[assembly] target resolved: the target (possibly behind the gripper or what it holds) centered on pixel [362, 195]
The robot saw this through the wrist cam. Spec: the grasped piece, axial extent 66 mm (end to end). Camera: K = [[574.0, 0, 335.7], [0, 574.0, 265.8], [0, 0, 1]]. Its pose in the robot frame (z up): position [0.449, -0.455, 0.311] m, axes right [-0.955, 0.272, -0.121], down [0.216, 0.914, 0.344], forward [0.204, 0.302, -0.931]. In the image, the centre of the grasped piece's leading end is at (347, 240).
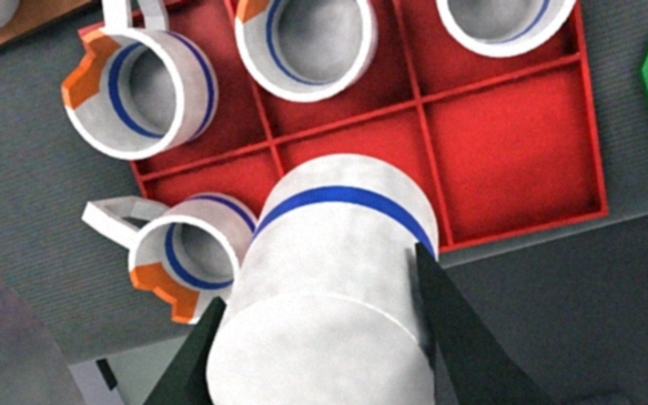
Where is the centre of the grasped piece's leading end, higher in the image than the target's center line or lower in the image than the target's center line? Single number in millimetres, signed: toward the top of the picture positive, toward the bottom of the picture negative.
19
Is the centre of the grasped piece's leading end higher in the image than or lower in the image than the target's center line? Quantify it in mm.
Higher, 19 mm
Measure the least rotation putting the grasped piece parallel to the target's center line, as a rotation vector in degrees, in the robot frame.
[8, -1, 0]
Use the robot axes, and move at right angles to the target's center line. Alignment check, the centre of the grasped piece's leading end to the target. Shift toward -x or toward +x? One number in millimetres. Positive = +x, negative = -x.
11
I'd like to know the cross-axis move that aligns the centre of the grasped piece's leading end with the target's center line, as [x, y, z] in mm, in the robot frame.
[11.1, 16.7, 0.0]
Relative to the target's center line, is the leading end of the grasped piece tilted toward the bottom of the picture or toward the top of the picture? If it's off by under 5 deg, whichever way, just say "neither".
Up
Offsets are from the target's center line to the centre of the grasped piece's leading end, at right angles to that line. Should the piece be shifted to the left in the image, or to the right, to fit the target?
It should be shifted to the left.
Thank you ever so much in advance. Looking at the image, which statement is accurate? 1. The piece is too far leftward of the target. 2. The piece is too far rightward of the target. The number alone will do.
2
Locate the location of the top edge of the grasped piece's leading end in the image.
(347, 153)
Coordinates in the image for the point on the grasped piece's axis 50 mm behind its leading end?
(328, 341)
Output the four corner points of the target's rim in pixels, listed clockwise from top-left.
(274, 144), (416, 104), (449, 245), (315, 275)
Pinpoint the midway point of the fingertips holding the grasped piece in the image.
(324, 288)
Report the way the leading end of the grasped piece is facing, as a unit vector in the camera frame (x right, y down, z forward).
[0.10, -0.48, 0.87]
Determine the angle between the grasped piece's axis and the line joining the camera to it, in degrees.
26 deg
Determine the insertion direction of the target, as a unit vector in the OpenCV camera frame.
[0.12, -0.34, 0.93]
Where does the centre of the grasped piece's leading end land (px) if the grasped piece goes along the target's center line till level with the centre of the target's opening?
(375, 159)
